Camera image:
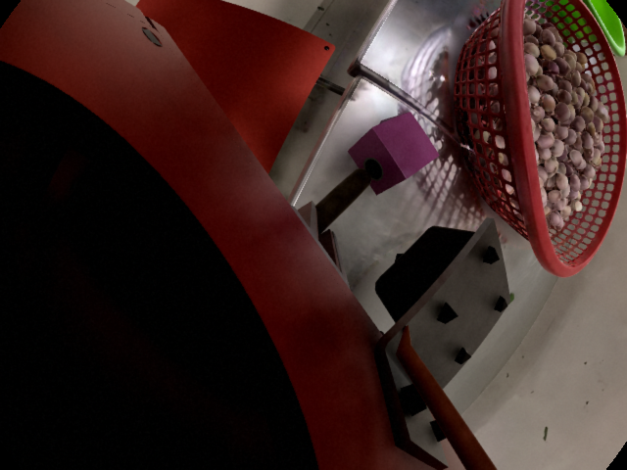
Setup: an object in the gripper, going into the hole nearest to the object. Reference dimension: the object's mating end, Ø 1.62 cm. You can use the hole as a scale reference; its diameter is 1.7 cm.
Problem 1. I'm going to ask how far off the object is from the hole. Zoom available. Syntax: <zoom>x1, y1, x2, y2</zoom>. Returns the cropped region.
<zoom>300, 120, 410, 230</zoom>
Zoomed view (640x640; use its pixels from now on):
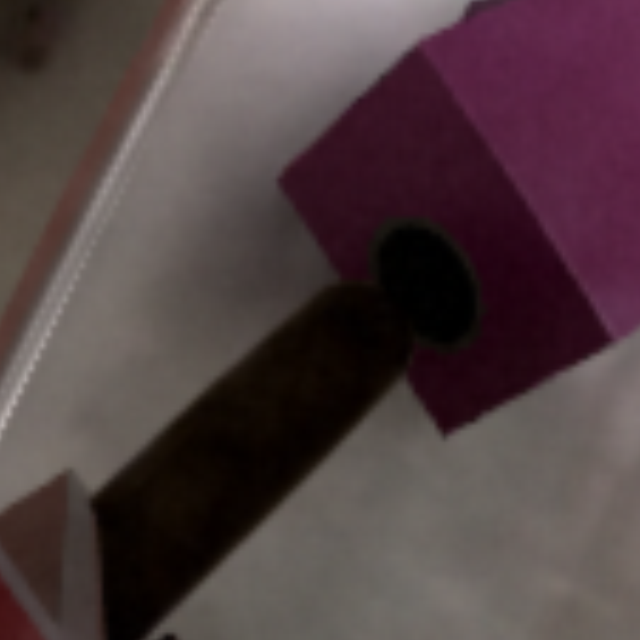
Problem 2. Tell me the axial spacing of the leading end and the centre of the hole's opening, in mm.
9.8 mm
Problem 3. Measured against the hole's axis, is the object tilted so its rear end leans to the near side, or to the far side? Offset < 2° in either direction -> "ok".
Near side
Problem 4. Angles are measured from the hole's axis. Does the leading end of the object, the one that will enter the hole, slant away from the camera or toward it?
away
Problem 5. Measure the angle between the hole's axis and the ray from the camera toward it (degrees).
47.9°
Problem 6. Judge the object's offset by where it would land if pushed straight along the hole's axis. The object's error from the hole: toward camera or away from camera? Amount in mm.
Away from camera, 2.3 mm.
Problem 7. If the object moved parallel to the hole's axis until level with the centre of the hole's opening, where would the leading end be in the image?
(418, 294)
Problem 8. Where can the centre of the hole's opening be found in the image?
(425, 284)
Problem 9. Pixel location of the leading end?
(371, 323)
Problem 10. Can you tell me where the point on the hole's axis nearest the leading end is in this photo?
(378, 313)
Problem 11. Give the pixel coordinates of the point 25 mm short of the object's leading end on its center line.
(268, 422)
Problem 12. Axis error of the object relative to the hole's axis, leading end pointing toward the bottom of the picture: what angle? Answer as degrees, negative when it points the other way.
-8.5
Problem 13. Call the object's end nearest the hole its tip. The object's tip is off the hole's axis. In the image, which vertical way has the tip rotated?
Up
